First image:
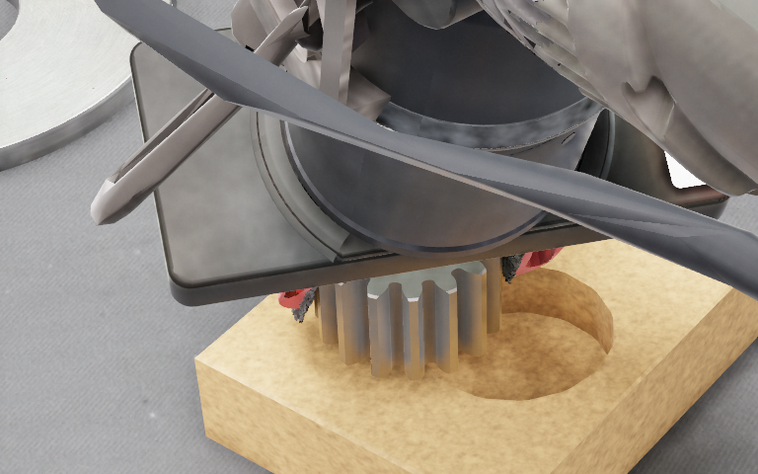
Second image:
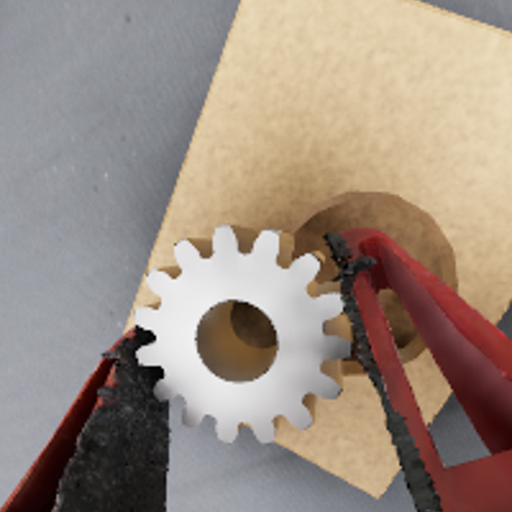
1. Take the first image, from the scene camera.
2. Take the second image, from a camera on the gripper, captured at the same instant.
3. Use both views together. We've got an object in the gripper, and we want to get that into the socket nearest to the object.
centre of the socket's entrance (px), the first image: [513, 330]
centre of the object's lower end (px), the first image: [409, 314]
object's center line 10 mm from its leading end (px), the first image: [407, 282]
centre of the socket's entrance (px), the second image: [355, 287]
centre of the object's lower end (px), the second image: [260, 318]
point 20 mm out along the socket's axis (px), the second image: [357, 294]
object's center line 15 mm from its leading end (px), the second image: [247, 330]
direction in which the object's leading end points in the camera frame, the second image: [0.22, -0.23, 0.95]
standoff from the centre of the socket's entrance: 7.9 mm
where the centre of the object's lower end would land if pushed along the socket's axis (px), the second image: [267, 314]
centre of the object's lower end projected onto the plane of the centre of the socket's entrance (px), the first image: [410, 340]

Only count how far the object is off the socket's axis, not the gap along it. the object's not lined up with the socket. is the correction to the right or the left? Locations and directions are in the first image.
to the right

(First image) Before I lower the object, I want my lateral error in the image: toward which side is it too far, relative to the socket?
The left.

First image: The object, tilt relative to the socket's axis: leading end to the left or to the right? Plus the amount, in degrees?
1° left

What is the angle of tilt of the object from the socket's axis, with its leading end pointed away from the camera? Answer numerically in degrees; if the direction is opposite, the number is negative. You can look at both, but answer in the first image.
2

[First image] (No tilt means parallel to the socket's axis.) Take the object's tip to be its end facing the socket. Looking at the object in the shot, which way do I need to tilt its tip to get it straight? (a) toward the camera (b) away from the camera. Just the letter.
a

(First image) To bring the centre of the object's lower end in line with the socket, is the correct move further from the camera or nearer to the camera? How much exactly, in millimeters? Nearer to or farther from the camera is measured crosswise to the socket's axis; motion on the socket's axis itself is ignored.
1.6 mm further
